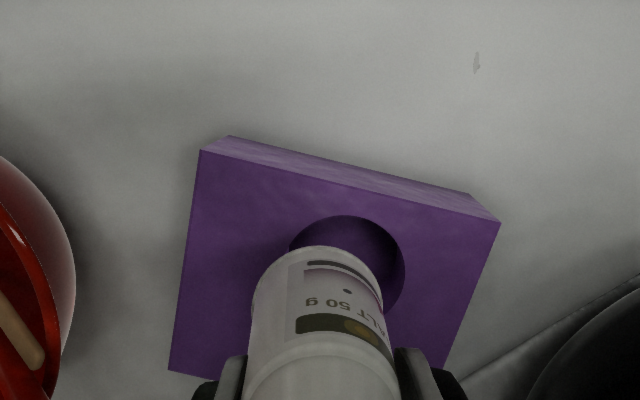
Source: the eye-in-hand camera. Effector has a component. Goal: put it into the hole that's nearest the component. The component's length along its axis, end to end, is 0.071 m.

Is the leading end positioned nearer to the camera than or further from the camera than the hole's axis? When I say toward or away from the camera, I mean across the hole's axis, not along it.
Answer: further
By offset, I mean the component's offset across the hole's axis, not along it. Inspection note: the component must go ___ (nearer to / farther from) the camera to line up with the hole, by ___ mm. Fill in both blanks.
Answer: Nearer to, 5 mm
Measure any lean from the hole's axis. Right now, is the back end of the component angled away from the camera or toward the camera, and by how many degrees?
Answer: Toward the camera, 5.3 degrees
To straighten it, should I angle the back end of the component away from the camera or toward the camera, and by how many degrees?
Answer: Away from the camera, 5.3 degrees
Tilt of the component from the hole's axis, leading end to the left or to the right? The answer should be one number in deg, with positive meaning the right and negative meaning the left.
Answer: -3.5
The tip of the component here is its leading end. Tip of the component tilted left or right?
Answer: Left
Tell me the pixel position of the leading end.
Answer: (317, 308)
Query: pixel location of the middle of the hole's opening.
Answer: (342, 275)
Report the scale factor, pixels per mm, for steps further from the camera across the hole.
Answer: 2.4
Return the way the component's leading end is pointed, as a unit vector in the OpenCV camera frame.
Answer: [-0.02, -0.21, 0.98]
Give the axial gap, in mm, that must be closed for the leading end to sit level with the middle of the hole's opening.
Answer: 15 mm
